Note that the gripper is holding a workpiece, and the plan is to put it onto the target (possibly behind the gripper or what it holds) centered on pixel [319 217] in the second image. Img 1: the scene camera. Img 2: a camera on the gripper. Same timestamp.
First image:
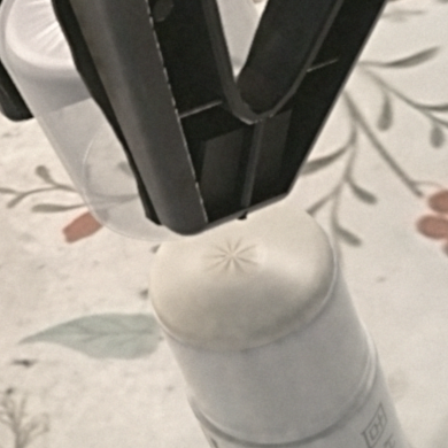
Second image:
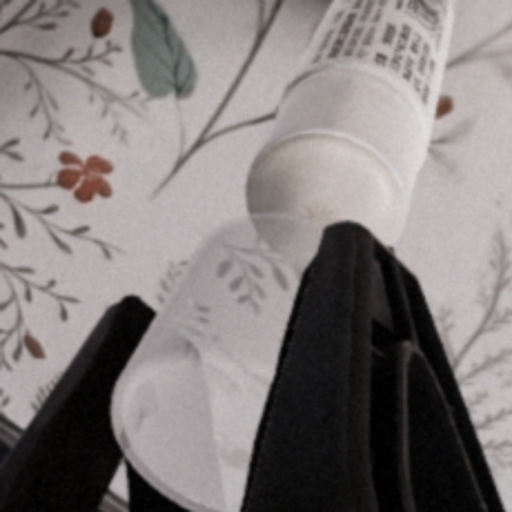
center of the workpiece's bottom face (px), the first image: (187, 149)
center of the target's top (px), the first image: (232, 256)
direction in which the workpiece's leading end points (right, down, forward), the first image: [0.46, 0.63, 0.63]
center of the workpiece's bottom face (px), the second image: (287, 304)
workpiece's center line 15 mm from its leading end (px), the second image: (252, 384)
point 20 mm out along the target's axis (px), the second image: (284, 309)
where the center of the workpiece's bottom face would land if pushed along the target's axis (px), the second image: (320, 216)
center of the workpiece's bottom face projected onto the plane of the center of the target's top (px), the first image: (230, 255)
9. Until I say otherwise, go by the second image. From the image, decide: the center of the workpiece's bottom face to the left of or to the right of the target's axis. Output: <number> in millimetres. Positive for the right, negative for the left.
0.2
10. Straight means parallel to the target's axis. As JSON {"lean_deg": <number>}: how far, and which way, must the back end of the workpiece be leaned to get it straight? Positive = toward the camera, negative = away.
{"lean_deg": -3}
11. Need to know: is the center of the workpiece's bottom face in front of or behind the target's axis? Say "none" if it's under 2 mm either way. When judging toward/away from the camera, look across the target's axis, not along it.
none
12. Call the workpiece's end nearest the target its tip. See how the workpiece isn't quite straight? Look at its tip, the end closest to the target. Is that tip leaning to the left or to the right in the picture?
Right
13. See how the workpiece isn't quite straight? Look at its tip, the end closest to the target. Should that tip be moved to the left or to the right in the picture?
Left
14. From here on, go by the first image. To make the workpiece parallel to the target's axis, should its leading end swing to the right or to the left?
left
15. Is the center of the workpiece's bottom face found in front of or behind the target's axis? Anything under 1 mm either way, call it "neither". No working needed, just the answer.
neither
